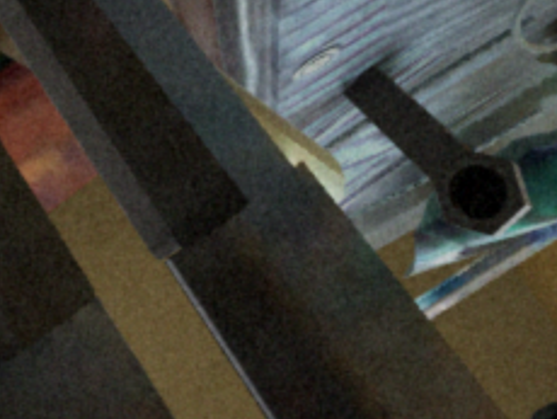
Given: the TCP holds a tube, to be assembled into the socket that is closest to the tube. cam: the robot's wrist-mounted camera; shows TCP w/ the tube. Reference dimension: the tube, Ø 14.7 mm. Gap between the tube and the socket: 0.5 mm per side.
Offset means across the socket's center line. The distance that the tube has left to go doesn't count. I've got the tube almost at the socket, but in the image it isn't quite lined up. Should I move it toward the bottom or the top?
top
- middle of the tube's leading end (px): (307, 188)
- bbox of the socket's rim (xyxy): [449, 164, 507, 219]

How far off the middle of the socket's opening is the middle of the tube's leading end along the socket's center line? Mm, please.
Hard to tell when looking along the axis: probably 130 to 162 mm. A side view would help.
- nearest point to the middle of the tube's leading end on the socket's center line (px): (386, 164)
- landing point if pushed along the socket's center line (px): (428, 205)
